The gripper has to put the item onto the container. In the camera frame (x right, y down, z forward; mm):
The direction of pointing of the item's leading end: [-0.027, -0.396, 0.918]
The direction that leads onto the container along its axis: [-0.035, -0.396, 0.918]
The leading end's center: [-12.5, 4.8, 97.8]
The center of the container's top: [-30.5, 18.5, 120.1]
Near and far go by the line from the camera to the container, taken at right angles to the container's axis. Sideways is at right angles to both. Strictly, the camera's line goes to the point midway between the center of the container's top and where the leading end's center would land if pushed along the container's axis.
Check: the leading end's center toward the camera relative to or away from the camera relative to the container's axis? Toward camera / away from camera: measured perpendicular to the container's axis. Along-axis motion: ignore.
Toward
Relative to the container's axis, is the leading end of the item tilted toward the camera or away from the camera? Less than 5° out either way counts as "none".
none
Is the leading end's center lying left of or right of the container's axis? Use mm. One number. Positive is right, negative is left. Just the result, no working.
10
